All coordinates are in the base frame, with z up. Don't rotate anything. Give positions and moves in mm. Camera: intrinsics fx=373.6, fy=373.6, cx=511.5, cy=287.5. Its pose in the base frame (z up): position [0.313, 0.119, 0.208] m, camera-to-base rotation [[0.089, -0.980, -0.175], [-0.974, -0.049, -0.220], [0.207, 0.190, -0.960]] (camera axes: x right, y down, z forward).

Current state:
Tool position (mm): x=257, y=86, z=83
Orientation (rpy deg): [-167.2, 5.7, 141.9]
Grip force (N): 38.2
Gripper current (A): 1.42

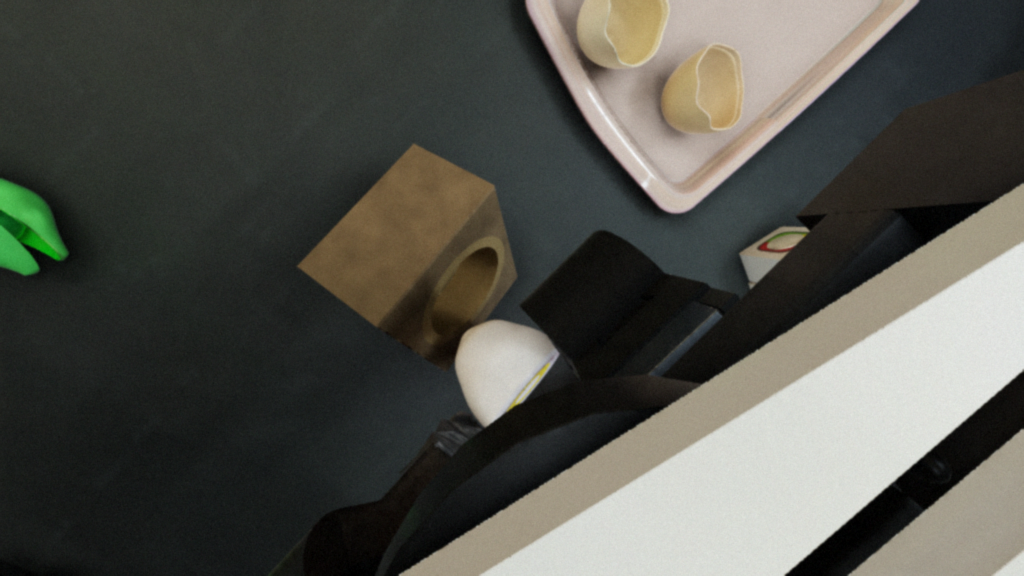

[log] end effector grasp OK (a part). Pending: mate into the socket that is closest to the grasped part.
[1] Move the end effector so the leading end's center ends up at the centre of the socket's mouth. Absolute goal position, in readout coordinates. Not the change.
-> x=271, y=86, z=75
